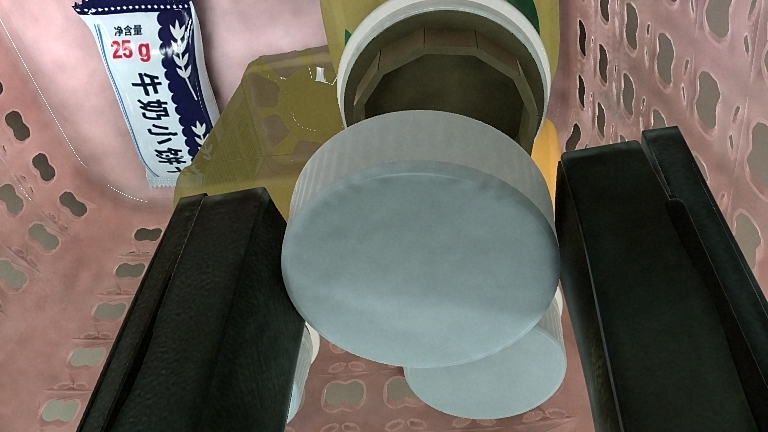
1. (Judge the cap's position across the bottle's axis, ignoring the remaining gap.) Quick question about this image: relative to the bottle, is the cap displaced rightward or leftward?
It's displaced leftward.
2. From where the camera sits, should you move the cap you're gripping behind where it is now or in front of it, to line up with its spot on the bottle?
In front
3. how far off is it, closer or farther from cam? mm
farther, 2.2 mm
